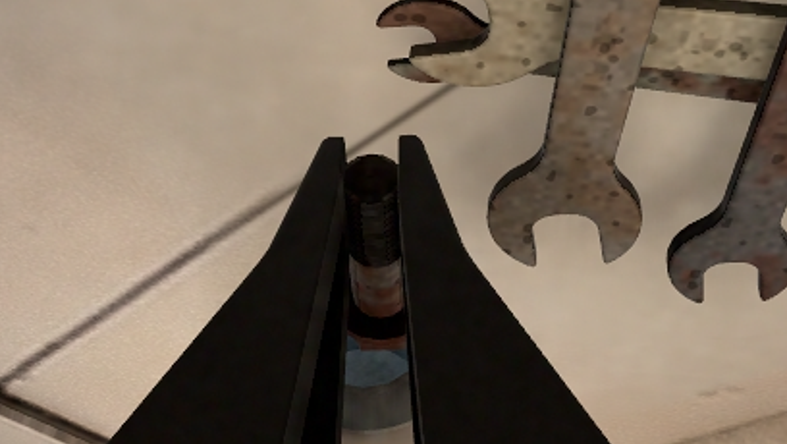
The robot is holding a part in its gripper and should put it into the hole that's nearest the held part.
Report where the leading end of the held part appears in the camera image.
[382, 319]
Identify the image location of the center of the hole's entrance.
[364, 332]
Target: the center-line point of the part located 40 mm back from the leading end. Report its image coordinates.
[372, 188]
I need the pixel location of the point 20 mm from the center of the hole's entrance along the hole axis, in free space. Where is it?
[359, 271]
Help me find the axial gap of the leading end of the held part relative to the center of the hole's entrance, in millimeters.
1.3 mm
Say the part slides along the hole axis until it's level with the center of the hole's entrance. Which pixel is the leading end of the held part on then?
[382, 323]
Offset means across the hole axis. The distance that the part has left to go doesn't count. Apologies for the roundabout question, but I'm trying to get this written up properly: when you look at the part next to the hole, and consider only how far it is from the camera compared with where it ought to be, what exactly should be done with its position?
Move it closer to the camera
